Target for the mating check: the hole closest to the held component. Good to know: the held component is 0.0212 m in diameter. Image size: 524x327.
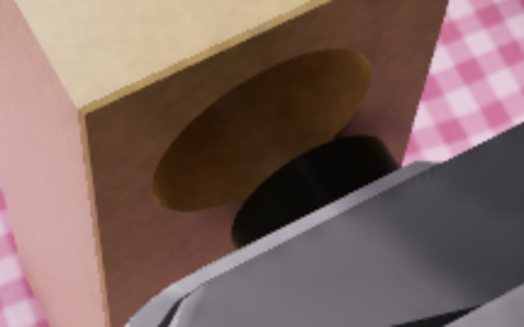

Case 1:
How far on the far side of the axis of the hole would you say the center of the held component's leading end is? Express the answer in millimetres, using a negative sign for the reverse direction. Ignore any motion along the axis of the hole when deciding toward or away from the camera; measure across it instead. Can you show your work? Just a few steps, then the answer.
Leading end at [311, 197], hole at [263, 133]
Gap along the axis ≈ 2.0 mm
Pushed straight in, it lands at [302, 184]
Its miss has a component of 63.1 px away from the camera
Scale that way ≈ 3.41 px/mm
Offset = 63.1 / 3.41 = 18.5 mm
So: 18.5
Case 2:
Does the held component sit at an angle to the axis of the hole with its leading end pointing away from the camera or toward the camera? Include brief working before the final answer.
If it were straight, the held component would be seen about 70° from end-on
It's seen about 65° from end-on
Its rear end leans 70 - 65 = 5° toward the camera, so its leading end points away from the camera
So: Away
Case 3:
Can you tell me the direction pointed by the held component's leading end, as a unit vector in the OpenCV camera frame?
[-0.44, -0.68, 0.58]
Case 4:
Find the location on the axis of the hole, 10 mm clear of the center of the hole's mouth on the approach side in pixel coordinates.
[314, 210]
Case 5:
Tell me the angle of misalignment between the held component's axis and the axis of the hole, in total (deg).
5°
